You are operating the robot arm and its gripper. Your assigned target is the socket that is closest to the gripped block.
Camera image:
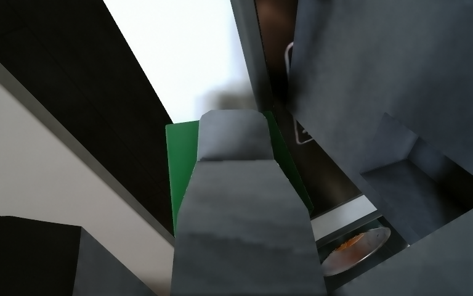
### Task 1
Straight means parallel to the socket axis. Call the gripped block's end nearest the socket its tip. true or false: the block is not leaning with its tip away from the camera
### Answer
true
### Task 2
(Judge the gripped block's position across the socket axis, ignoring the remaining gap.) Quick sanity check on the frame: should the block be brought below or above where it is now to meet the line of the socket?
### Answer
Below
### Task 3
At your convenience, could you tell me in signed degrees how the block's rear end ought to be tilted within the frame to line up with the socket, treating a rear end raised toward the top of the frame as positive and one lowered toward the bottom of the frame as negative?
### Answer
-7°
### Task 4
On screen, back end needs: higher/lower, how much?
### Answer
Lower, 7°
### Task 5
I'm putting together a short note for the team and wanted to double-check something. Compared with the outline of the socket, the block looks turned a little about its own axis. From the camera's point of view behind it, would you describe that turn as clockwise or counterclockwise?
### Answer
Clockwise
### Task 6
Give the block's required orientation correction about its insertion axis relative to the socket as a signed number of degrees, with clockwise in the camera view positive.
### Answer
-9°
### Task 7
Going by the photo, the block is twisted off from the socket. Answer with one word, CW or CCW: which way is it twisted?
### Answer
CW
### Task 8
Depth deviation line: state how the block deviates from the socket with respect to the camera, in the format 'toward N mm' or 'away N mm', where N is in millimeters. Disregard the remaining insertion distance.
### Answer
away 22.3 mm
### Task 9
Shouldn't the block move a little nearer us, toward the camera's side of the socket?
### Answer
Yes
